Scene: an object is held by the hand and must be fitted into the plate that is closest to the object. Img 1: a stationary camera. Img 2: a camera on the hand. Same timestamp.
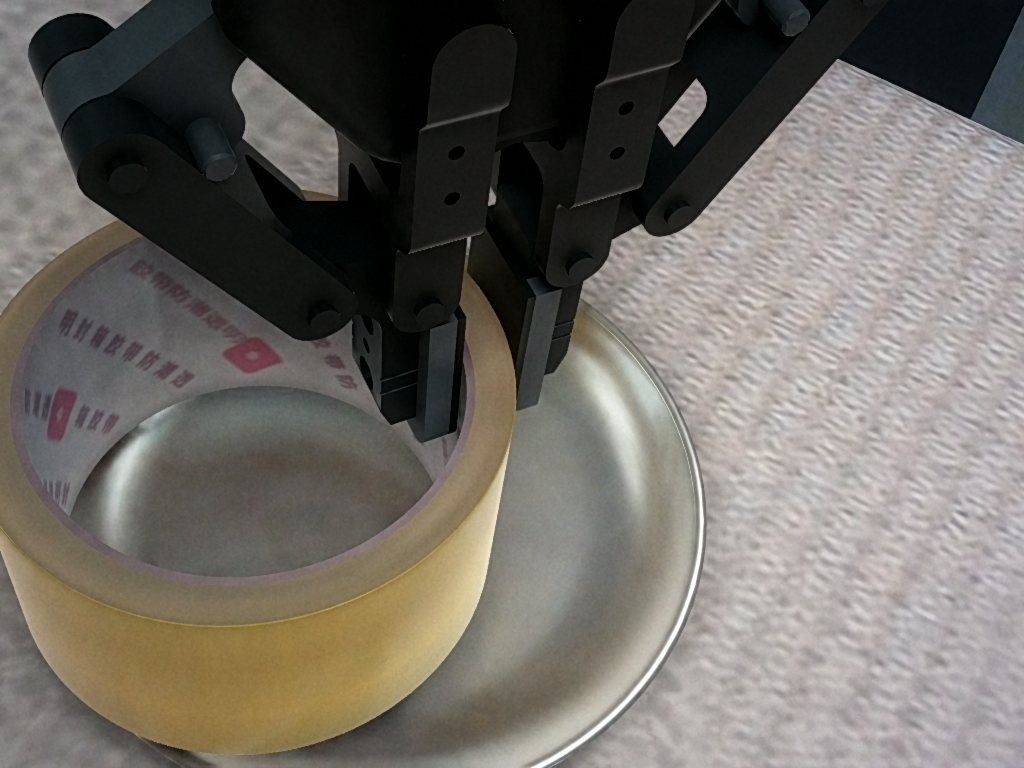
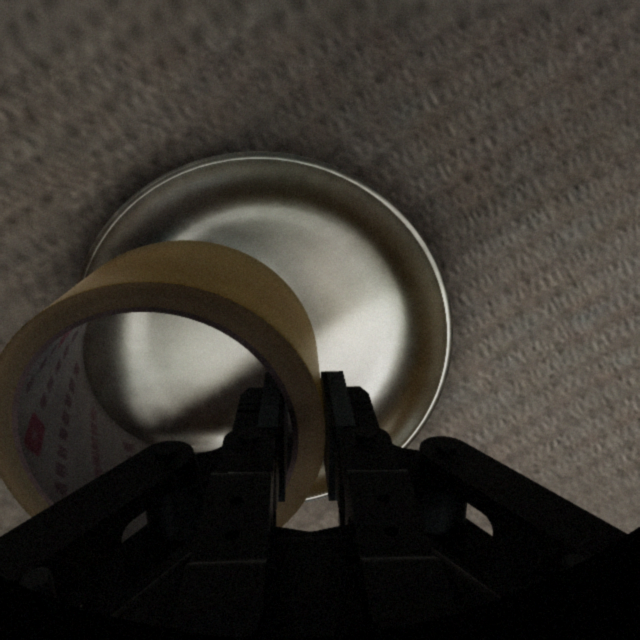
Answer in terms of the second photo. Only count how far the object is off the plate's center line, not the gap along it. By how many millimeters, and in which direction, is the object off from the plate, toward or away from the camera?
13 mm away from the camera
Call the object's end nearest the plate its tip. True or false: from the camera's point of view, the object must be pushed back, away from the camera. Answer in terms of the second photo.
False
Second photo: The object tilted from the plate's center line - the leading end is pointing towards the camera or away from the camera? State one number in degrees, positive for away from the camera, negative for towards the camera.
1
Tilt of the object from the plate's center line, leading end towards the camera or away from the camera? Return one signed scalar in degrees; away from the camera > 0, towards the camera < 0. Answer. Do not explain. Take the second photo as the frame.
1
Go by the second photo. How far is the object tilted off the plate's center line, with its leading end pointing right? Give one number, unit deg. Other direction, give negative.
-1
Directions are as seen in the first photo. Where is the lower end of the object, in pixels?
(259, 535)
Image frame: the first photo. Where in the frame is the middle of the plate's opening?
(377, 484)
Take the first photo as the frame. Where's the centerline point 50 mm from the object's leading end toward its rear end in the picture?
(248, 389)
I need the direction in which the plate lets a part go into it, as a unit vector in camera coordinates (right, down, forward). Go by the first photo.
[-0.08, 0.58, 0.81]
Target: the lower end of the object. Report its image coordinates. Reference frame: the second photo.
(189, 362)
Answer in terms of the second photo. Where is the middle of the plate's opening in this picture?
(264, 349)
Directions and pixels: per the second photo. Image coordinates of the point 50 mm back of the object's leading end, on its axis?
(159, 434)
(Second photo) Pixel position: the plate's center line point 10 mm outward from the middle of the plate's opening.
(262, 360)
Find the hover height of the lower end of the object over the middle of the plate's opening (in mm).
3 mm
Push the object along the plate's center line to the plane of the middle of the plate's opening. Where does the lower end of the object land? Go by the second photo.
(191, 359)
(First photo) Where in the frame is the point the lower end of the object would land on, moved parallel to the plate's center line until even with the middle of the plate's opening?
(260, 543)
